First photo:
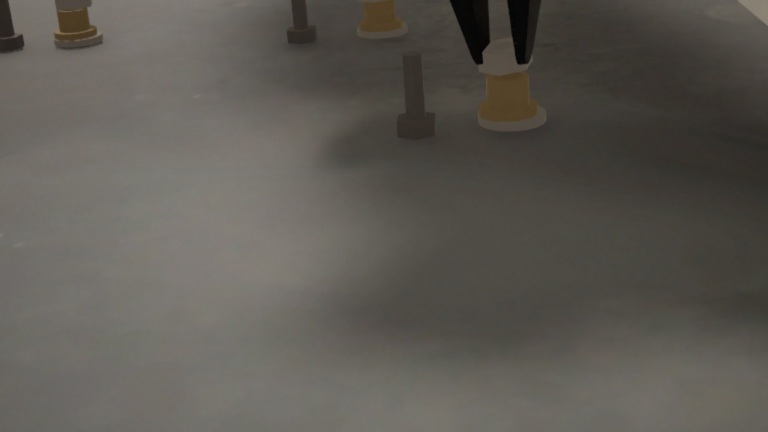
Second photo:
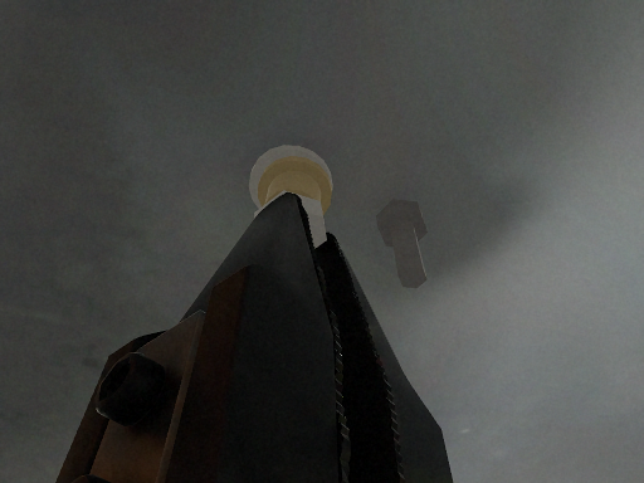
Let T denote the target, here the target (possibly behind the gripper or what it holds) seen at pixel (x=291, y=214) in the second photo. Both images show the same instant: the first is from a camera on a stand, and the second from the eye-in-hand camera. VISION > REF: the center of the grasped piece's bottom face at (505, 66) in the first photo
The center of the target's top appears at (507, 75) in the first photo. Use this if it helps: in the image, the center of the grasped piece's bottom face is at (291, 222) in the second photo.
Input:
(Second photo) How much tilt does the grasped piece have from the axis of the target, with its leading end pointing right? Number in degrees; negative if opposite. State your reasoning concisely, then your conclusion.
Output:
Leading end at (291, 222)
10 mm back along its center line: (292, 257)
If it were straight, that would be at (286, 257)
The difference has a component of 6.5 px right
At about 6.46 px/mm, that's 6.5 / 6.46 = 1.0 mm
Its back end leans asin(1.0 / 10) = 6° that way, so its leading end points left
So: -6
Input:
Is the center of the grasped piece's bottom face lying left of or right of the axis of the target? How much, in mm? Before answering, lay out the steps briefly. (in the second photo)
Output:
Leading end at (291, 222), target at (291, 214)
Gap along the axis ≈ 2.1 mm
Pushed straight on, it lands at (292, 216)
Its miss has a component of 0.6 px right
Scale that way ≈ 5.72 px/mm
Offset = 0.6 / 5.72 = 0.1 mm
So: right, 0.1 mm
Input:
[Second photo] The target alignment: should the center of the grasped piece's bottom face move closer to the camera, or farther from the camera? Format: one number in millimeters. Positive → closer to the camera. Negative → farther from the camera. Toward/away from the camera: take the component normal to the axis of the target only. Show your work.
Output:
The second photo: leading end at (291, 222), target at (291, 214)
The first photo: leading end at (505, 66), target at (507, 75)
Let g be the gap along the axis, d the offset away from the second photo's camera, and s the offset to the right in the second photo
s ≈ 0.1 mm
In the second photo it looks 1.5 mm out along the axis: 0.53 g + 0.85 d = 1.5
In the first photo it looks 2.2 mm out along the axis: 0.96 g + 0.23 d - 0.12 s = 2.2
Solving: g = 2.2 mm, d = 0.4 mm
So: +0.4
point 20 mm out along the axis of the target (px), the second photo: (281, 288)
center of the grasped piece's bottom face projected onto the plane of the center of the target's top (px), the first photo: (506, 75)
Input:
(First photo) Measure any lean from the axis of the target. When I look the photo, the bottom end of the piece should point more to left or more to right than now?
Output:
left
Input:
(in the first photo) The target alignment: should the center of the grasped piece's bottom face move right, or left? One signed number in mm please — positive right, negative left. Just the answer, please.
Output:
+0.3
